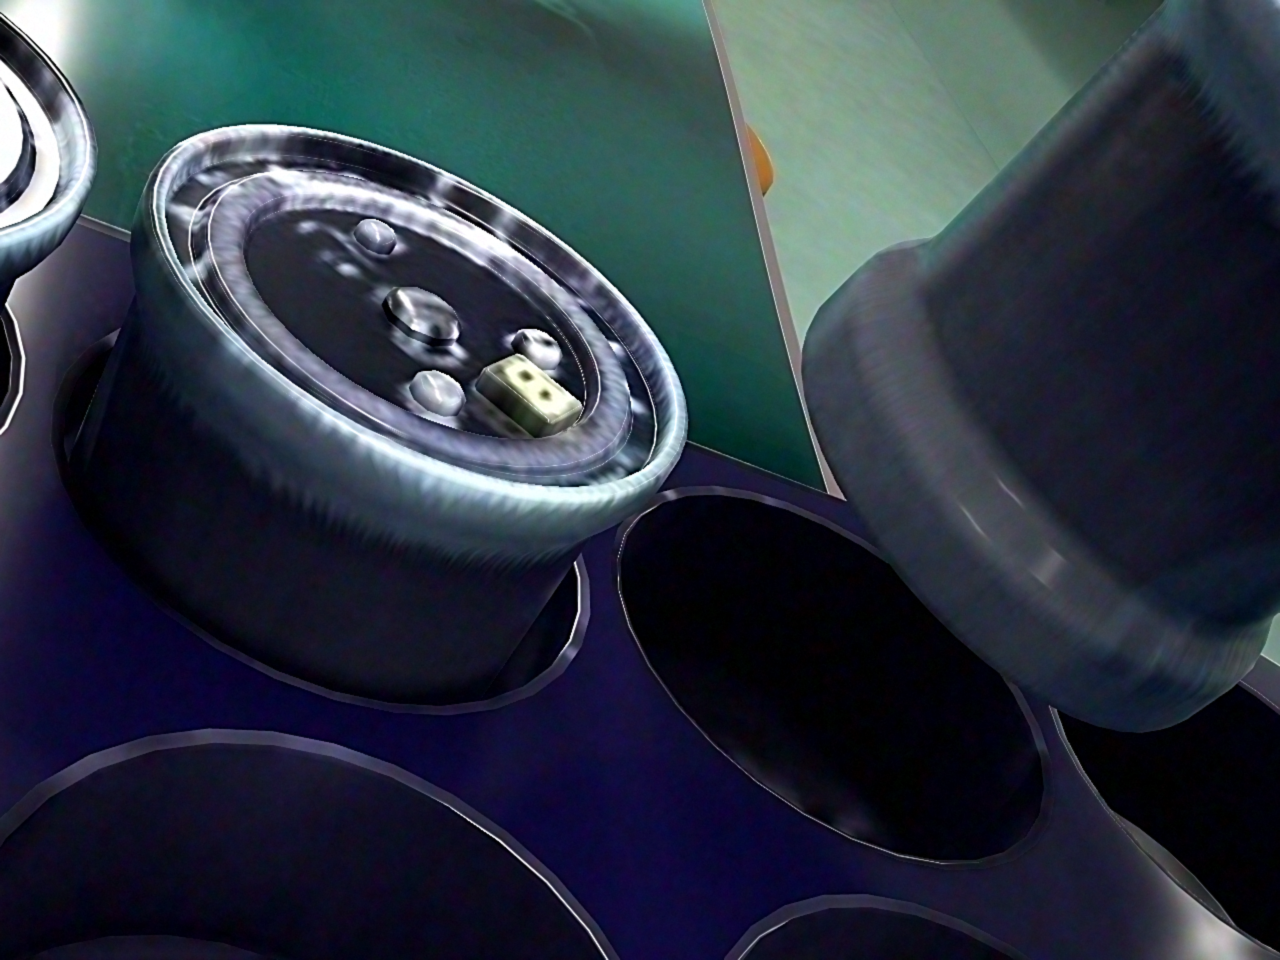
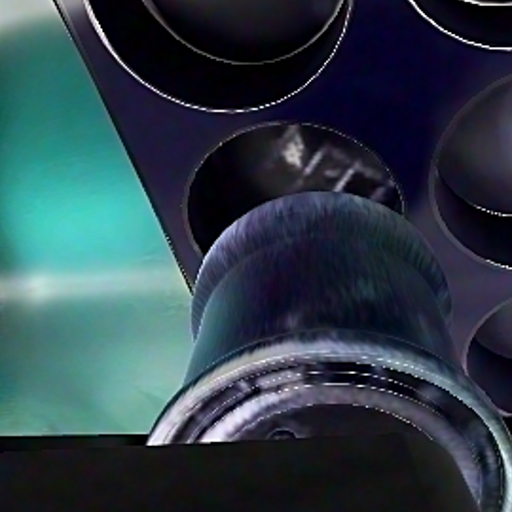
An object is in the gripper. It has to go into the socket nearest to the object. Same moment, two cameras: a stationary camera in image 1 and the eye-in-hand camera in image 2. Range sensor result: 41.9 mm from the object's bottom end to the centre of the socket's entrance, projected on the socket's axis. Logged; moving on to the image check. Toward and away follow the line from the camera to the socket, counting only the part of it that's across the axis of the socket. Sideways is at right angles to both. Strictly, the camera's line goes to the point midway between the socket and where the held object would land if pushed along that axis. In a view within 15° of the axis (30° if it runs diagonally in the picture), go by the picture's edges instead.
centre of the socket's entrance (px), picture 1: (835, 663)
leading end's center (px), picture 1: (1006, 502)
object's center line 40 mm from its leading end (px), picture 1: (1241, 306)
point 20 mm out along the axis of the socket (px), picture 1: (909, 566)
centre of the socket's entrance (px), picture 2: (294, 222)
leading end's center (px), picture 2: (321, 305)
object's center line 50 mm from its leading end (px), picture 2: (326, 427)
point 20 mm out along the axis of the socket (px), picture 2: (286, 257)
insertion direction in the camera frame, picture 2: [0.09, -0.58, 0.81]
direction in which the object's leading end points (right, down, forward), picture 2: [-0.03, -0.45, 0.89]
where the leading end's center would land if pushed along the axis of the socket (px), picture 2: (333, 223)
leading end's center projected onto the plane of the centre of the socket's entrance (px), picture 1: (836, 719)

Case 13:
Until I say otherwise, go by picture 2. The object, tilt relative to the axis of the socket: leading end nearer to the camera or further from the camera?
further

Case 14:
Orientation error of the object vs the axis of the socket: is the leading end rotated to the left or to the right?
left

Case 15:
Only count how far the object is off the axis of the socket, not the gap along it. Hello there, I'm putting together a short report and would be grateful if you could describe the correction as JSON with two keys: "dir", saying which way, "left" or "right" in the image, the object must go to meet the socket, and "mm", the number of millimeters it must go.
{"dir": "left", "mm": 13.0}

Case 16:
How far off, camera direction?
2.6 mm too close to the camera.

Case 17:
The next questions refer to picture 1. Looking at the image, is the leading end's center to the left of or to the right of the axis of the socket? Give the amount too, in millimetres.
right, 5.0 mm

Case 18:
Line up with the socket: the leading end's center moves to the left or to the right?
left
